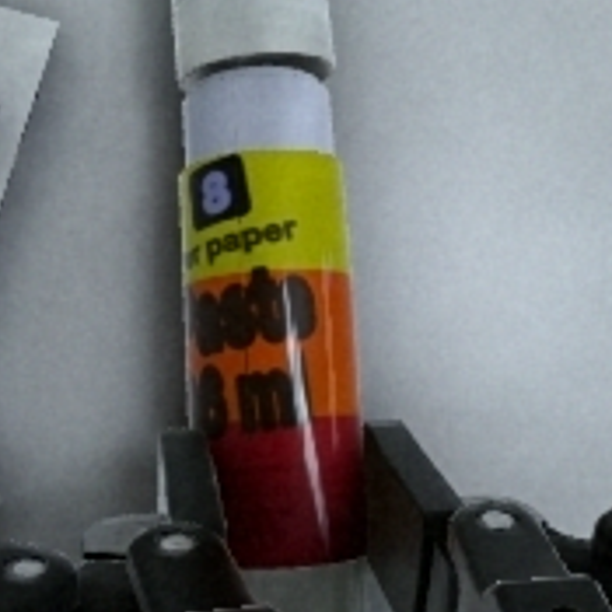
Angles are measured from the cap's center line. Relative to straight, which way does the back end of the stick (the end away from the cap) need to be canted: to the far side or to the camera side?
Far side

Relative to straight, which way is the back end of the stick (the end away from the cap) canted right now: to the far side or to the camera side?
Camera side
